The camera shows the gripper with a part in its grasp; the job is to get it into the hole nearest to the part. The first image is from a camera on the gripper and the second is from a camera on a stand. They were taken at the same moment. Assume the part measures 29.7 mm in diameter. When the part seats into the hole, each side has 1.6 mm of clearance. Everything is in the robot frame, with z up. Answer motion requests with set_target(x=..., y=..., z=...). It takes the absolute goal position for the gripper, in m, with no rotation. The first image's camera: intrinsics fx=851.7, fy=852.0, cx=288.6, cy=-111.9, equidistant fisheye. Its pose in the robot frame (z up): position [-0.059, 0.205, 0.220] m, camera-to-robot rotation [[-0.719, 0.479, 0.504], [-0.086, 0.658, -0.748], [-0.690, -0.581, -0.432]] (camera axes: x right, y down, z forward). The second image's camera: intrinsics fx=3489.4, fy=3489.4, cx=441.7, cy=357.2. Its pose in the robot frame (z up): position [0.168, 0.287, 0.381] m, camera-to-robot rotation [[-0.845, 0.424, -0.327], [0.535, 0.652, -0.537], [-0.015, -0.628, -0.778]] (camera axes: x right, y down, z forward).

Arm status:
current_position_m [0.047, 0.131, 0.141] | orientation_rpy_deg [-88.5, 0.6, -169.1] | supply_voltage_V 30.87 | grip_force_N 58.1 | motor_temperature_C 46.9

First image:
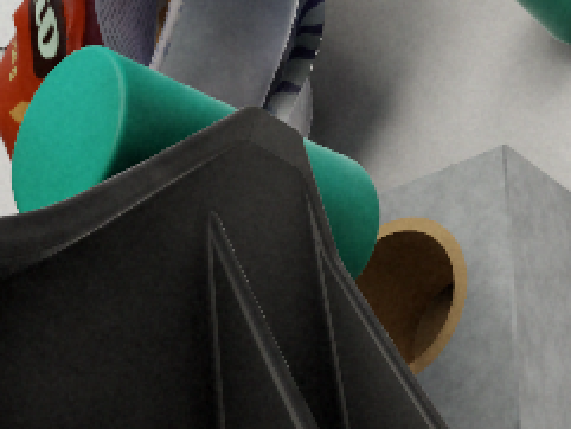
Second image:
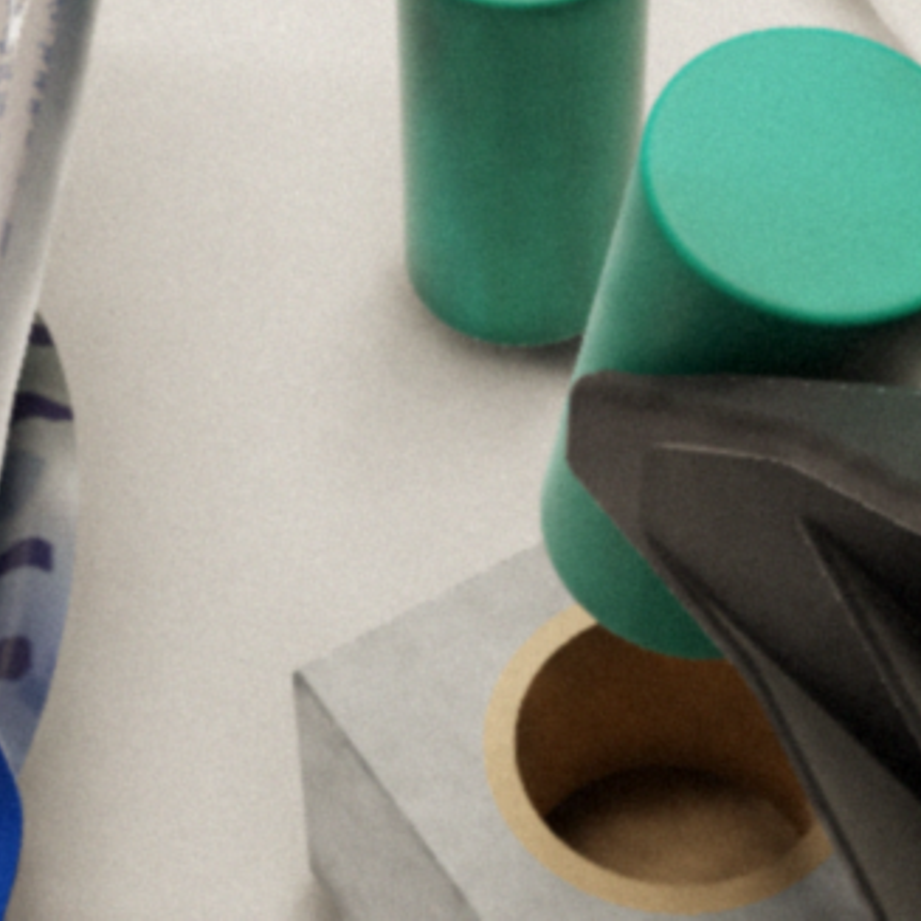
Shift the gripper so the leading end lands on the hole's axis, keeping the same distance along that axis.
set_target(x=0.051, y=0.137, z=0.141)
